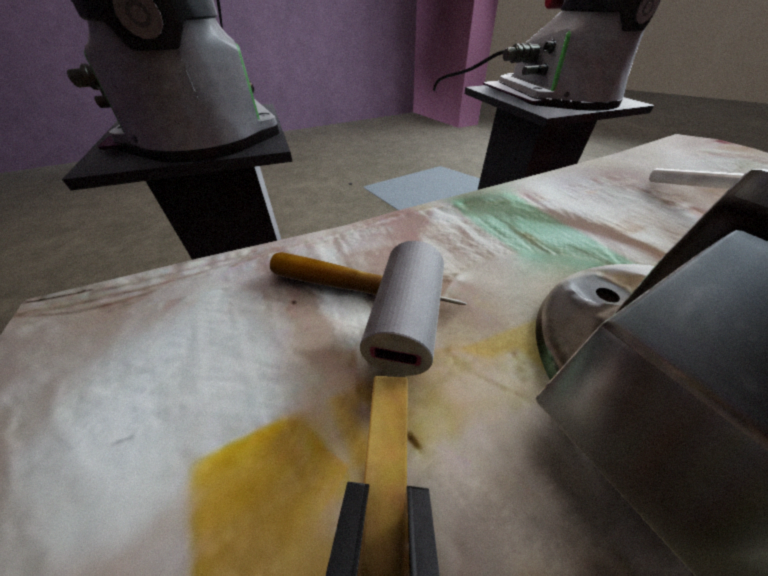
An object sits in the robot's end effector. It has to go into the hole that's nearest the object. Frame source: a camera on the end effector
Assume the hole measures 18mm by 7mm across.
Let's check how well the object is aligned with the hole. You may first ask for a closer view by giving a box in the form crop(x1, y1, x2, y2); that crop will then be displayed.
crop(260, 310, 490, 540)
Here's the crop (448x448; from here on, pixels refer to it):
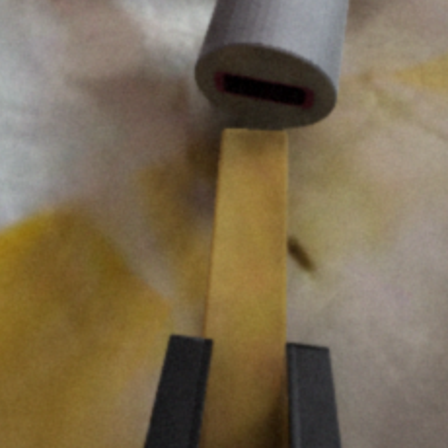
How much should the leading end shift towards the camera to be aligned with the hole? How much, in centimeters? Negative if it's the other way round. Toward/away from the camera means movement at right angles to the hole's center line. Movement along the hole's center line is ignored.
0.19
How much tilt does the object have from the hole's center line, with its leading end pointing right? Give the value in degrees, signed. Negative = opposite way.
-9
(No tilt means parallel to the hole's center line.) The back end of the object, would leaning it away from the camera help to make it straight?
No
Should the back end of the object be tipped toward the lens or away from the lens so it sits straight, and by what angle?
Toward the lens, 8°
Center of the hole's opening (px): [263, 90]
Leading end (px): [254, 130]
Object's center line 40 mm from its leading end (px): [242, 370]
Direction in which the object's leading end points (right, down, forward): [0.07, -0.80, 0.59]
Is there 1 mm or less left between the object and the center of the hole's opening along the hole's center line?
No
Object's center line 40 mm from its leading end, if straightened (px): [203, 359]
